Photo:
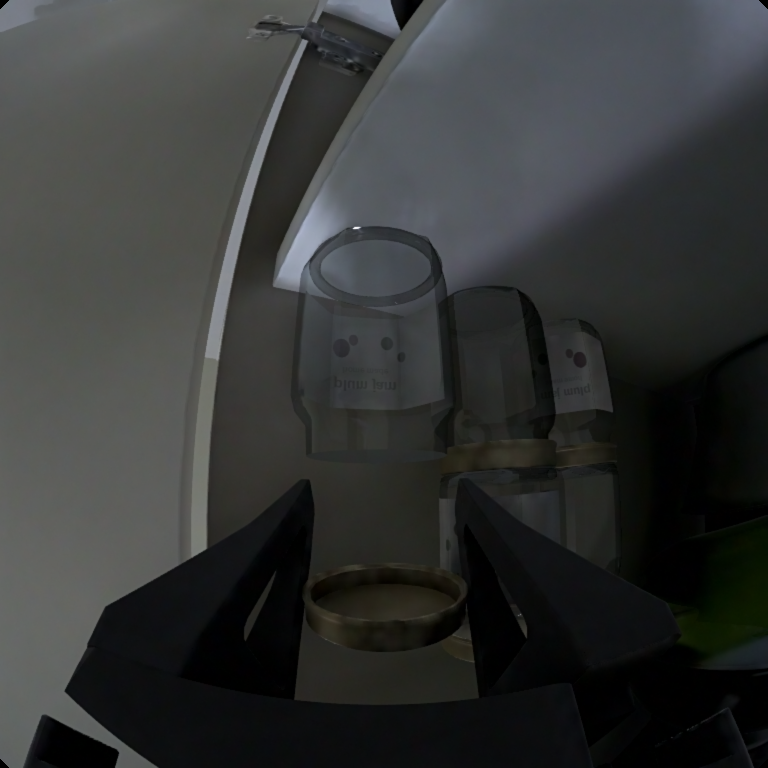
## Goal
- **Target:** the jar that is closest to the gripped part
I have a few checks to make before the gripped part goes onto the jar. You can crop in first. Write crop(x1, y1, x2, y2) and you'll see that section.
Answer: crop(190, 380, 490, 680)
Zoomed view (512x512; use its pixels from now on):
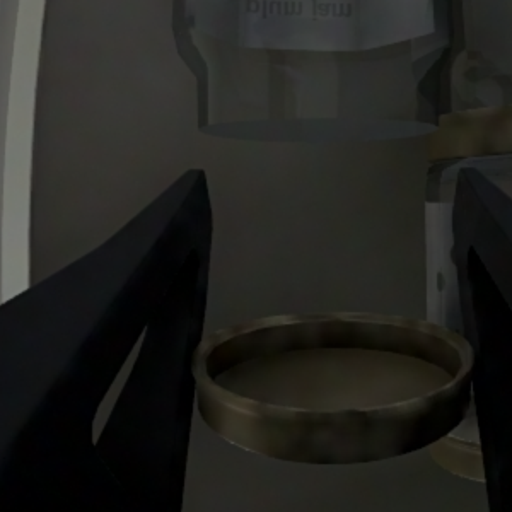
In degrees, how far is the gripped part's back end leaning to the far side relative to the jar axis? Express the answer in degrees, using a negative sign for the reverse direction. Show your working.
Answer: If it were straight, the gripped part would be seen about 104° from end-on
It's seen about 111° from end-on
Its back end leans 111 - 104 = 7° to the far side, so its leading end points to the near side
Final answer: 7
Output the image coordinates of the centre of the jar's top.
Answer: [318, 133]
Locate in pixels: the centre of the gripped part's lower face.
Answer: [333, 351]
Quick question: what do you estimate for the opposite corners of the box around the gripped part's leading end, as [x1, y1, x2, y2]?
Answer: [190, 311, 476, 412]
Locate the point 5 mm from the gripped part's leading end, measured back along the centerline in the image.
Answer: [333, 377]
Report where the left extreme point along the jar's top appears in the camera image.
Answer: [199, 132]
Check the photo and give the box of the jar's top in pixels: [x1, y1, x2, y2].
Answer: [198, 118, 439, 142]
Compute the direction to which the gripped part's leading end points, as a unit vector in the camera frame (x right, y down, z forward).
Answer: [-0.01, -0.98, 0.18]
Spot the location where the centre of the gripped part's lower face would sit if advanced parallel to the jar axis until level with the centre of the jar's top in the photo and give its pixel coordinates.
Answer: [331, 133]
